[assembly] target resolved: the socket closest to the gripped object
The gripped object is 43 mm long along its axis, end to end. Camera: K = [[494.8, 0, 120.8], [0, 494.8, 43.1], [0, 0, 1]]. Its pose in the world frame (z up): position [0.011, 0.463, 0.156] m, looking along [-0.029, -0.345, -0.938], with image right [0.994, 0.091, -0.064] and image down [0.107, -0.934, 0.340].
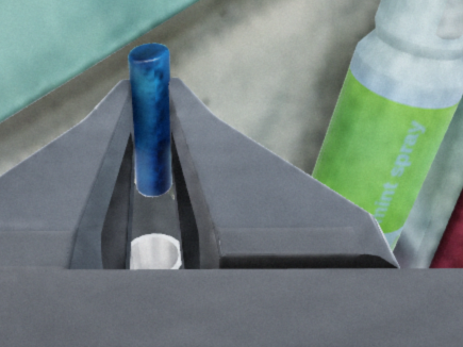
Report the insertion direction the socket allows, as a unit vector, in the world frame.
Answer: [0.21, -0.98, 0.00]

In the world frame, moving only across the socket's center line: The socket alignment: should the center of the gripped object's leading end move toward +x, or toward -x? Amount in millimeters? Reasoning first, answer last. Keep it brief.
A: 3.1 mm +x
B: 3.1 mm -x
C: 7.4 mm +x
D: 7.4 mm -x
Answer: Move to the right ≈ -3.4 mm, along [0.97, 0.21, -0.09]
Move further from the camera ≈ -2.3 mm, along [-0.08, -0.02, -1.00]
x: -3.4 × 0.97 + -2.3 × -0.08 = -3.1 mm
=> B

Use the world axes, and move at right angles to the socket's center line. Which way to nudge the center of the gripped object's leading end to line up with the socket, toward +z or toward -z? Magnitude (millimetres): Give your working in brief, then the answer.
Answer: Move to the right ≈ -3.4 mm, along [0.97, 0.21, -0.09]
Move further from the camera ≈ -2.3 mm, along [-0.08, -0.02, -1.00]
z: -3.4 × -0.09 + -2.3 × -1.0 = 2.6 mm
=> +z, 2.6 mm

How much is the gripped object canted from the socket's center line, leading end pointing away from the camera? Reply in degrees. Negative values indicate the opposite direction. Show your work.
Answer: Leading end at [154, 186]
30 mm back along its center line: [149, 95]
If it were straight, that would be at [143, 90]
The difference has a component of 4.8 px nearer to the camera
At about 1.65 px/mm, that's 4.8 / 1.65 = 2.9 mm
Its rear end leans asin(2.9 / 30) = 6° that way, so its leading end points further from the camera
=> 6

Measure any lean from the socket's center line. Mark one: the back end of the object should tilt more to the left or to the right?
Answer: left

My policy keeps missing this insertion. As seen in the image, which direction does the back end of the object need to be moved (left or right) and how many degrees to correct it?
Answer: Left, 3 degrees

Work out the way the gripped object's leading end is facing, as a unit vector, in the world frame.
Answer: [0.15, -0.98, -0.09]

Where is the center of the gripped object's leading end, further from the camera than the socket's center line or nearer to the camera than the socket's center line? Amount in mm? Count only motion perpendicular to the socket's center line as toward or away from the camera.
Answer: Further, 2.3 mm

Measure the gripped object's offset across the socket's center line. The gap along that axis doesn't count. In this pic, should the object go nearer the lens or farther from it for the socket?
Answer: Nearer
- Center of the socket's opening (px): [151, 256]
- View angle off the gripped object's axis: 49°
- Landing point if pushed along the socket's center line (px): [162, 249]
